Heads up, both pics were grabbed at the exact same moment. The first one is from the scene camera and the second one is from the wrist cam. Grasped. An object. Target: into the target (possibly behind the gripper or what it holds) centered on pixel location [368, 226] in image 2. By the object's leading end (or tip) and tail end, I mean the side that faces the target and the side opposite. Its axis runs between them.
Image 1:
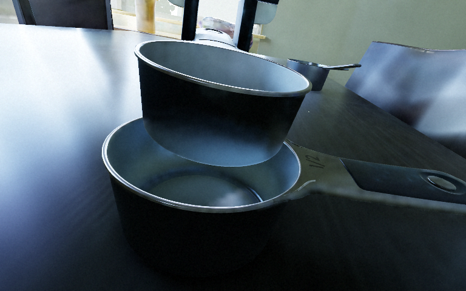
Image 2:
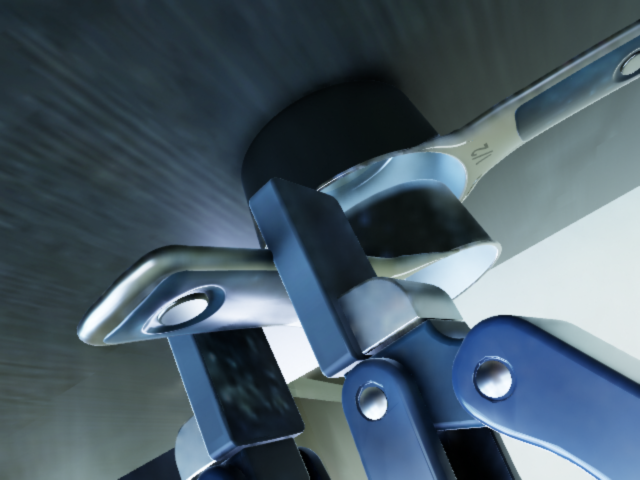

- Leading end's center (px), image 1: [215, 127]
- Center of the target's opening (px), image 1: [209, 143]
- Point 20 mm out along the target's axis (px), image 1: [215, 92]
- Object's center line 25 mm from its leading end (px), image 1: [227, 63]
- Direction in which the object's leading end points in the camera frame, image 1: [-0.20, 0.84, 0.50]
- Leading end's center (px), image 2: [371, 232]
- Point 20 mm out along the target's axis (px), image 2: [396, 278]
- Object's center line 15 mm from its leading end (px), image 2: [396, 272]
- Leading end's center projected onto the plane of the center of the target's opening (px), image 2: [365, 220]
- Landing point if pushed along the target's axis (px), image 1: [213, 138]
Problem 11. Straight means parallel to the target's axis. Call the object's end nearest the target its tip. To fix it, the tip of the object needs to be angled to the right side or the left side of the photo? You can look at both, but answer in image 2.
It needs to be angled to the right side.
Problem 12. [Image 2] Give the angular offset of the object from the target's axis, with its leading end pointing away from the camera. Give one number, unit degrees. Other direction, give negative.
-4
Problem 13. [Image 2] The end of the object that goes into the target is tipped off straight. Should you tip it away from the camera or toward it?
away
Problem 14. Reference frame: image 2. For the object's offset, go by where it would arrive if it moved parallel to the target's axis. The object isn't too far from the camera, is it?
No, it isn't.
